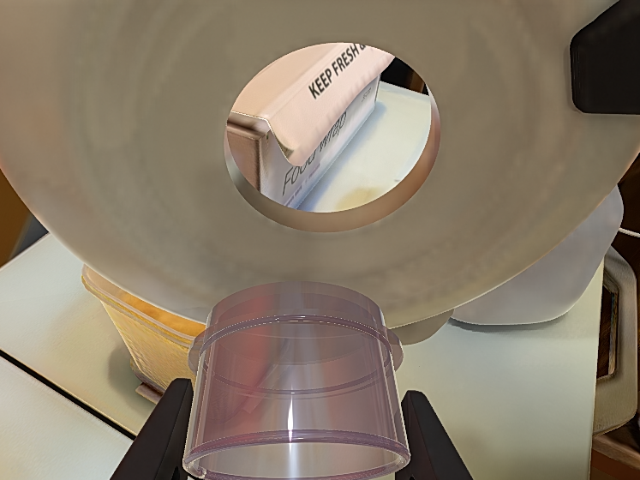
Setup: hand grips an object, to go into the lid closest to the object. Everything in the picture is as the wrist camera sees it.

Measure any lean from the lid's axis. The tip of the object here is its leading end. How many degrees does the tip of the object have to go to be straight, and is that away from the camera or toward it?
9°, away from the camera

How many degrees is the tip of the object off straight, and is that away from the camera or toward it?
9°, toward the camera

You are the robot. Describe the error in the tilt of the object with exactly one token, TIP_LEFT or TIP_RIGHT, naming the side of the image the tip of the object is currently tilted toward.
TIP_RIGHT

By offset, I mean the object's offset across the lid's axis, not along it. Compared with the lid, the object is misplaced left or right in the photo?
Left

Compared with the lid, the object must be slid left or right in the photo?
Right

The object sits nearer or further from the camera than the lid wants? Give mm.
Further, 33 mm.

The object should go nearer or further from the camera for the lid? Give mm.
Nearer, 33 mm.
